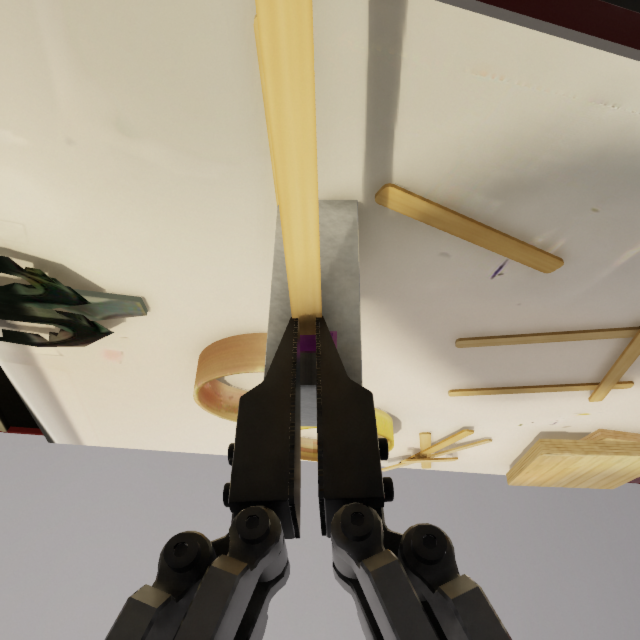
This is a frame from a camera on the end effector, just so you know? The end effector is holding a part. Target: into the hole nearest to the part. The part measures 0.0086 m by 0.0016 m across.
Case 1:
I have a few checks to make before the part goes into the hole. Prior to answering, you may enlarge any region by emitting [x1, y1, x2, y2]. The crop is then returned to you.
[250, 260, 350, 360]
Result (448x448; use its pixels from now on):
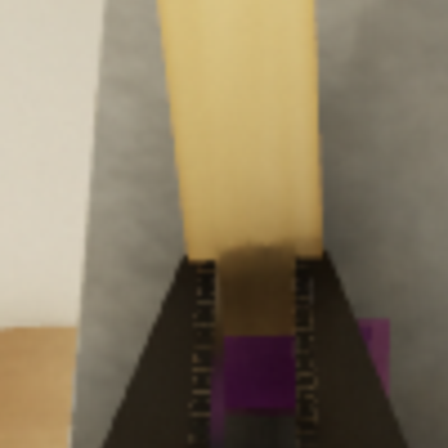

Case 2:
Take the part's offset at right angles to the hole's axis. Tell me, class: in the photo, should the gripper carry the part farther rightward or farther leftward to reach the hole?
It should carry it farther rightward.

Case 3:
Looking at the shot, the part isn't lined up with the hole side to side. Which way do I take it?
Right

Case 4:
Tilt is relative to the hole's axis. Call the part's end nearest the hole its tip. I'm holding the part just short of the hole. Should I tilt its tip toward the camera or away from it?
Away from the camera.

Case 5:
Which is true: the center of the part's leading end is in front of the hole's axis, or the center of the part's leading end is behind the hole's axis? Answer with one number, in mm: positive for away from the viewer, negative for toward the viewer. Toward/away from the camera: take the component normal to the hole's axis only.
1.6

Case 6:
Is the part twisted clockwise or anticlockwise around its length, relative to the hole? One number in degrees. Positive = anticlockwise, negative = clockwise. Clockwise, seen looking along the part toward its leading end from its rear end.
2

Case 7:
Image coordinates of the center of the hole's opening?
(274, 366)

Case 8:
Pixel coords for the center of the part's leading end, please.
(260, 325)

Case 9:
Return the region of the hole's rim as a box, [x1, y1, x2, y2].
[175, 325, 371, 408]

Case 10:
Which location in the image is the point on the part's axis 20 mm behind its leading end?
(247, 144)

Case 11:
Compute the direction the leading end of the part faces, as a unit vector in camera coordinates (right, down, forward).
[0.02, 0.57, 0.82]

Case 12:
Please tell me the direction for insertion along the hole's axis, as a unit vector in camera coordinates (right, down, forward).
[0.01, 0.50, 0.87]

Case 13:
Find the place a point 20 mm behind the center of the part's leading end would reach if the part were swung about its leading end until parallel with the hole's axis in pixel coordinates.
(249, 165)

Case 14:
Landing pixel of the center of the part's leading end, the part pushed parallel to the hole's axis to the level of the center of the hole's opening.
(262, 346)
